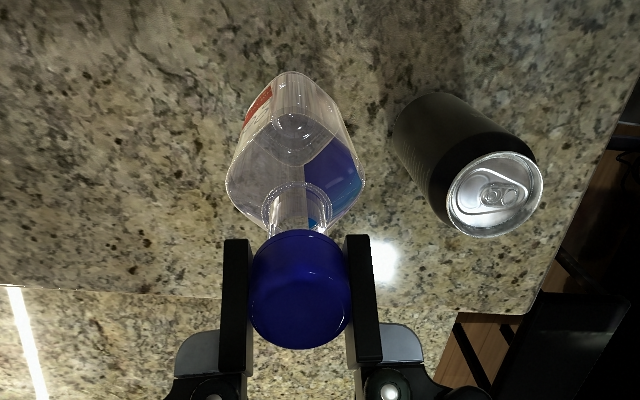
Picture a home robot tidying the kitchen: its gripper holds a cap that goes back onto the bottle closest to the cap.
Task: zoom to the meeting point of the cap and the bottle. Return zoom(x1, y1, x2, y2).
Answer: zoom(170, 130, 400, 360)
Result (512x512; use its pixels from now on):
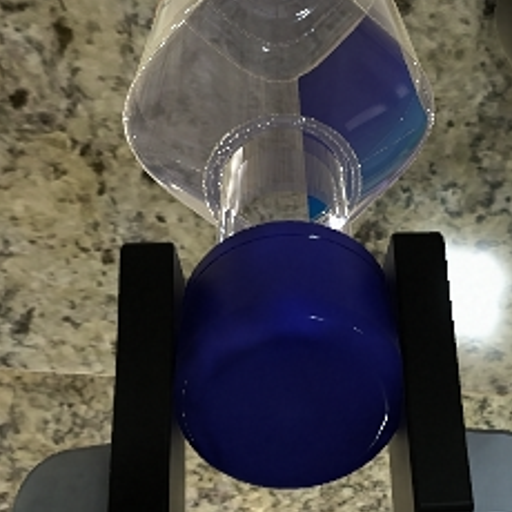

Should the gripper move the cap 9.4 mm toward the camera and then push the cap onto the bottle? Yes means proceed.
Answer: No. That move goes the wrong way. Swing the cap's back end 2° away from the camera, pivoting on its leading end. Move the cap 9.4 mm away from the camera. Then guide it straight on.
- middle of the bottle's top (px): (285, 241)
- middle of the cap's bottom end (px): (288, 310)
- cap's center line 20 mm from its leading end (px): (291, 401)
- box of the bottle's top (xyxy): [216, 181, 352, 296]
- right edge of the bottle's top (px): (353, 238)
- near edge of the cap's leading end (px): (284, 219)
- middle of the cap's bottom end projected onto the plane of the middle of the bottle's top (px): (283, 197)
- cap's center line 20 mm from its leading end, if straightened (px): (291, 405)
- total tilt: 2°
